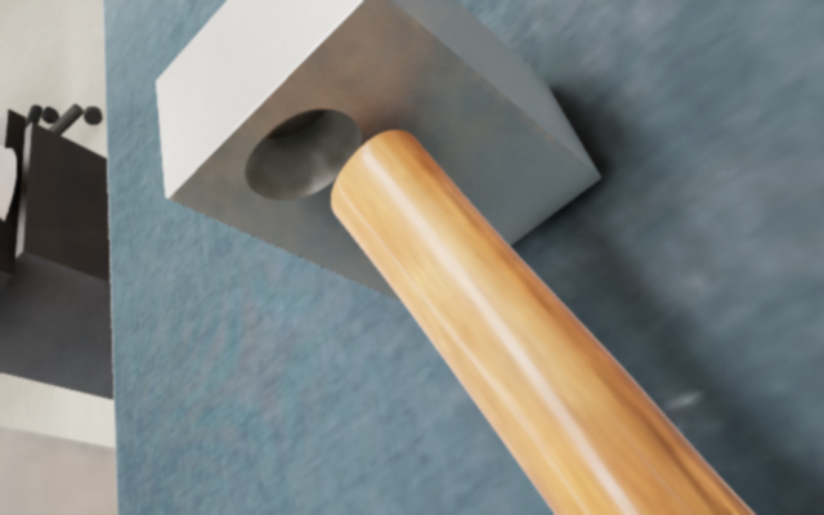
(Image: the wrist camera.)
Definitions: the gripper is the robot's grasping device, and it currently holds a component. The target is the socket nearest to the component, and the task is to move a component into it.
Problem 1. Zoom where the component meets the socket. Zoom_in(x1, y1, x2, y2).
zoom_in(110, 5, 620, 515)
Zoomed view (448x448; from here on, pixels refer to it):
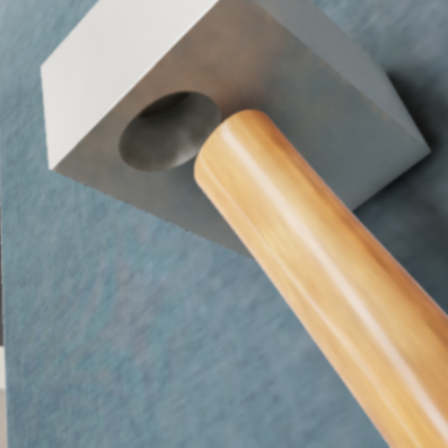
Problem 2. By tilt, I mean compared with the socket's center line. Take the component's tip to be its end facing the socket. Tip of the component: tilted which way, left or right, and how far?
15° to the left
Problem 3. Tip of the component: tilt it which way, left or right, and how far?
15° to the right
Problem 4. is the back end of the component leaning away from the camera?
no
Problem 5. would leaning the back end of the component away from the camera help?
yes
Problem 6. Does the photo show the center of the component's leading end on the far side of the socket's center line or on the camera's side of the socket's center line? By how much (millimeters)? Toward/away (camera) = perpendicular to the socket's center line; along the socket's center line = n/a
Far side, 2 mm
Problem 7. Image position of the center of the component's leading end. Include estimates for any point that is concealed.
[230, 148]
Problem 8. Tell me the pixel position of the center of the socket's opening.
[170, 133]
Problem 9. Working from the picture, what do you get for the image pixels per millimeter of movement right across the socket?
3.4
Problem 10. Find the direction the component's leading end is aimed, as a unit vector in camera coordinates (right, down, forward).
[-0.48, -0.59, 0.65]
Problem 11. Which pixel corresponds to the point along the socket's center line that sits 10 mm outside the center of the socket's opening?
[176, 157]
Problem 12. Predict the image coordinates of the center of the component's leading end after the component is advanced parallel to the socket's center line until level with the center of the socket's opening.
[223, 125]
